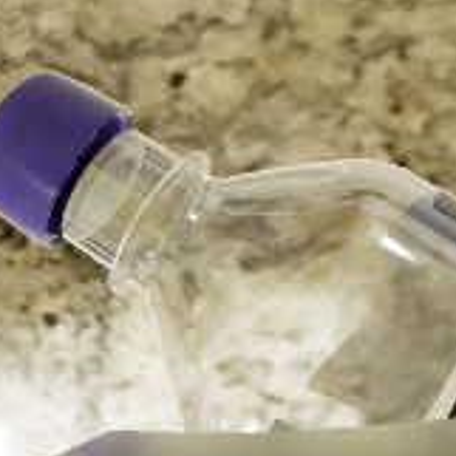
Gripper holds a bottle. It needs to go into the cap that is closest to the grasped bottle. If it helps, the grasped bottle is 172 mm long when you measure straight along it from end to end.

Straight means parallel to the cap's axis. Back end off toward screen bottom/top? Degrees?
Toward screen bottom, 2°

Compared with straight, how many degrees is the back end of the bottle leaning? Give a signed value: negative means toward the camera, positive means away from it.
-7°
